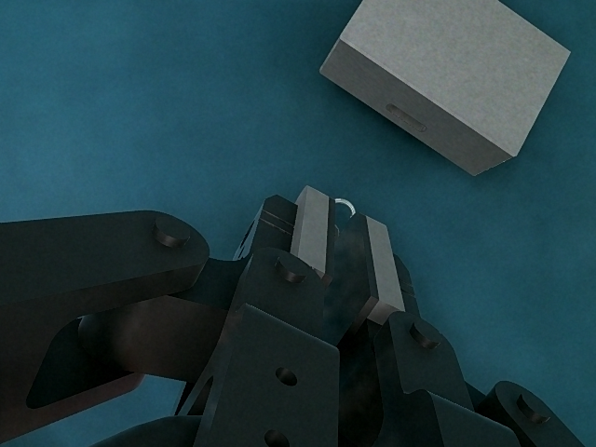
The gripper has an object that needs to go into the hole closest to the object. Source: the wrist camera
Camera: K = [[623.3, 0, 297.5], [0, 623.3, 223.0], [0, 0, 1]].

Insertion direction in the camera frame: [0.50, -0.83, 0.25]
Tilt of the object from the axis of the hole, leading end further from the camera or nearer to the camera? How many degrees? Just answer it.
Nearer, 27 degrees
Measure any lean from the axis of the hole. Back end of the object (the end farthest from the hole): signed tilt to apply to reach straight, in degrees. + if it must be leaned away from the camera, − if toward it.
-27°
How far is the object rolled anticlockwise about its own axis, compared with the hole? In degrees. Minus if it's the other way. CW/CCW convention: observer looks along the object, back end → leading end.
-5
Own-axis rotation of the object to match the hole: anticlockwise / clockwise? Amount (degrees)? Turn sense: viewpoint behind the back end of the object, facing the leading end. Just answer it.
Anticlockwise, 5 degrees
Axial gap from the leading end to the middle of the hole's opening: 24.6 mm
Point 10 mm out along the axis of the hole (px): (385, 152)
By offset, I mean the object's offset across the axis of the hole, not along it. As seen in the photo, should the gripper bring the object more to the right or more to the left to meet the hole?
It should bring it more to the right.
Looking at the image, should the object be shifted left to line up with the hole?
No
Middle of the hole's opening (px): (406, 118)
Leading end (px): (347, 200)
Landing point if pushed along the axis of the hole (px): (399, 113)
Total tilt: 27 degrees
